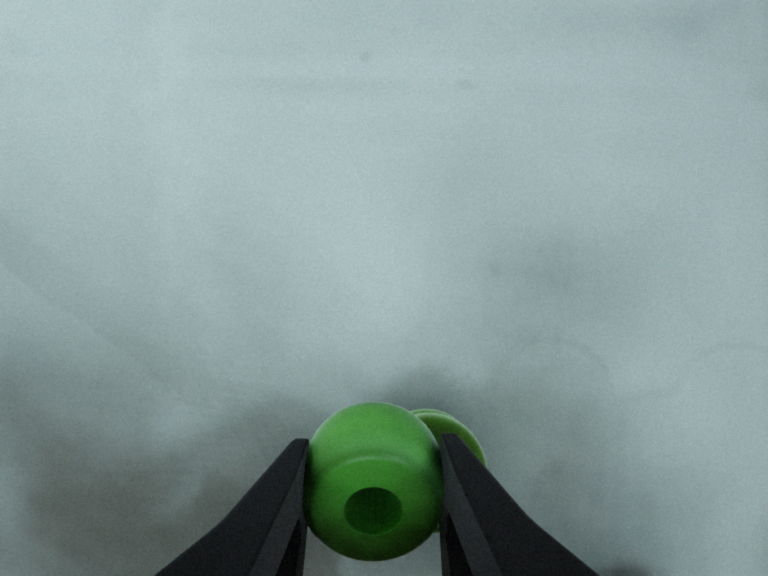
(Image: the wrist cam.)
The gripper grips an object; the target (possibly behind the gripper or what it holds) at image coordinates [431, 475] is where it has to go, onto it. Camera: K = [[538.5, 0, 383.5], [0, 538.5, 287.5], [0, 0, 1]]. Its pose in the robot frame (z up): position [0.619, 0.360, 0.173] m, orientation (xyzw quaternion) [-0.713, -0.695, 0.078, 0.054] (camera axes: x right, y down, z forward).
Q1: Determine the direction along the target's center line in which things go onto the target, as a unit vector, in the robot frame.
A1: [0.00, 0.00, -1.00]
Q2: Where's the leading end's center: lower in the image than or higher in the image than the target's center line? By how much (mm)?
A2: 7.4 mm higher
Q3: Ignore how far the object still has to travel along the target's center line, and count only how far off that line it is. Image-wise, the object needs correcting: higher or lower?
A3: Lower
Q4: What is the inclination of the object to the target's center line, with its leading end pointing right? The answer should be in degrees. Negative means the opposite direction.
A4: -3
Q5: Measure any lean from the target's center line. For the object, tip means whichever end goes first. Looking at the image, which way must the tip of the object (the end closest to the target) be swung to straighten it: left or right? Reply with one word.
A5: right
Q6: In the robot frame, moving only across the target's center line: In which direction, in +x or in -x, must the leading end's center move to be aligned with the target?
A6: +x
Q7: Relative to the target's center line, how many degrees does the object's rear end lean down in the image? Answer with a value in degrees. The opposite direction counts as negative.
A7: 29
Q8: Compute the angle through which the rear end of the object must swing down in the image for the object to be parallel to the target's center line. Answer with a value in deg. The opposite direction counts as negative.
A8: -29
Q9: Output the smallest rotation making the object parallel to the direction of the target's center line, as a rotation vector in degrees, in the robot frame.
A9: [2, -29, 0]
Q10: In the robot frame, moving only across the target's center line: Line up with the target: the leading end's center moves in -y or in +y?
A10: +y
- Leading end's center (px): (373, 450)
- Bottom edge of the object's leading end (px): (373, 500)
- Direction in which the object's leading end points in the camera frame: [-0.02, -0.32, 0.95]
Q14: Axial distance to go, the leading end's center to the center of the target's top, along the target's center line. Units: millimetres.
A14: Unclear from nearly end-on: probably 3 to 17 mm. A side view would help.
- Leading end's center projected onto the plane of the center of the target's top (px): (376, 443)
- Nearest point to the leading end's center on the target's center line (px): (435, 487)
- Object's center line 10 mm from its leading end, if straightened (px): (370, 456)
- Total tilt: 30°
